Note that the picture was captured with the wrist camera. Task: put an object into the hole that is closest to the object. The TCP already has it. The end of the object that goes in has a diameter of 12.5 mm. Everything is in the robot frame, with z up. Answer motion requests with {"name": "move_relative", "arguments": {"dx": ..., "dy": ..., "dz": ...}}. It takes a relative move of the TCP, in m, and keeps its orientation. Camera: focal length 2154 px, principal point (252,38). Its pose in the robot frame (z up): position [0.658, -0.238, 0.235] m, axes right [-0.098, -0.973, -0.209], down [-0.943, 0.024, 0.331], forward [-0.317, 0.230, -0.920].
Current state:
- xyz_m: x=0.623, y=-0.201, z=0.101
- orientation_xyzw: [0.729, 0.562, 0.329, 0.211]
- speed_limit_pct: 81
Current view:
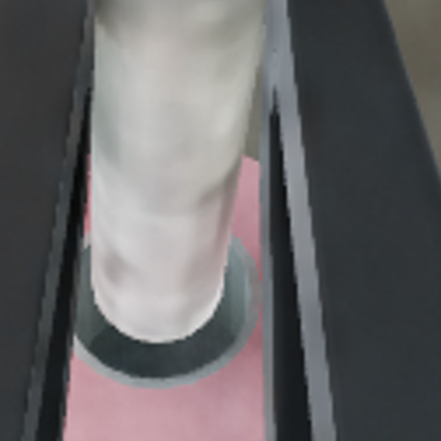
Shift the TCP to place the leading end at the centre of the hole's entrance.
{"name": "move_relative", "arguments": {"dx": -0.002, "dy": 0.001, "dz": -0.002}}
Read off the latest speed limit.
81%
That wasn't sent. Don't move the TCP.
{"name": "move_relative", "arguments": {"dx": 0.000, "dy": 0.000, "dz": 0.000}}
